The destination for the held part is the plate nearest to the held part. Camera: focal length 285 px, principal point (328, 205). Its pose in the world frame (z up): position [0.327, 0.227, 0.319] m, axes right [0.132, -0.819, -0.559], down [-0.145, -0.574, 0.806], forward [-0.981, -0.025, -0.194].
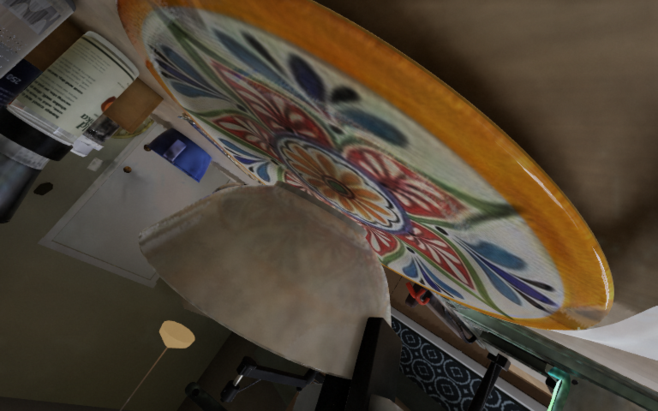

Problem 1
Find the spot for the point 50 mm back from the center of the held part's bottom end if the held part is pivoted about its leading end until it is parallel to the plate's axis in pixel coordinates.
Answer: (270, 281)

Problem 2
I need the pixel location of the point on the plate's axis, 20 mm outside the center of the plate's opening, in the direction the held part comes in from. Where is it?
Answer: (311, 226)

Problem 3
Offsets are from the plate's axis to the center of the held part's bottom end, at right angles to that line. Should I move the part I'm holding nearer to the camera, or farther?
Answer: I should move it farther.

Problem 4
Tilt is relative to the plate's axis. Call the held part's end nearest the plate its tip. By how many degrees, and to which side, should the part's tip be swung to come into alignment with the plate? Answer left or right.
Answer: 5 degrees, right

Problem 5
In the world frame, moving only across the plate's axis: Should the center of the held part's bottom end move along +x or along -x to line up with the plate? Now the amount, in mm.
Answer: Unclear from this view: probably between 22 mm -x and 9 mm -x. I'd look again from closer, or from another side.

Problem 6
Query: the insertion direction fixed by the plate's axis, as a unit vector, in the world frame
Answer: [0.00, 0.00, -1.00]

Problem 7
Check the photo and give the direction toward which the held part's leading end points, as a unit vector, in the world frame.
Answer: [0.08, 0.09, -0.99]

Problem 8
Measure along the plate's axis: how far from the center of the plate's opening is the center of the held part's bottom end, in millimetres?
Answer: 9 mm

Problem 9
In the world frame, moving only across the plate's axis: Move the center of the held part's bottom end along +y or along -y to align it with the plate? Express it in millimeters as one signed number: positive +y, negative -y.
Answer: -1

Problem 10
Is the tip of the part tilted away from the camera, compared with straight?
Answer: No

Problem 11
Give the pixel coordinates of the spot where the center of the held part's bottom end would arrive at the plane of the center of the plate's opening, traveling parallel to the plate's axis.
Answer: (330, 195)

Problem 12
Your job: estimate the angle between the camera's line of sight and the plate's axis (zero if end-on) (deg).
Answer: 78°

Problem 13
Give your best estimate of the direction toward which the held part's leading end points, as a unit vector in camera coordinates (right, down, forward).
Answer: [0.50, -0.86, 0.12]

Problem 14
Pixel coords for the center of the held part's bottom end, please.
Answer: (321, 207)

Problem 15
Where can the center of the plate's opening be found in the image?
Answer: (328, 200)

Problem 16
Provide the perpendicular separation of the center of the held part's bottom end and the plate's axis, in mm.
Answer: 16 mm
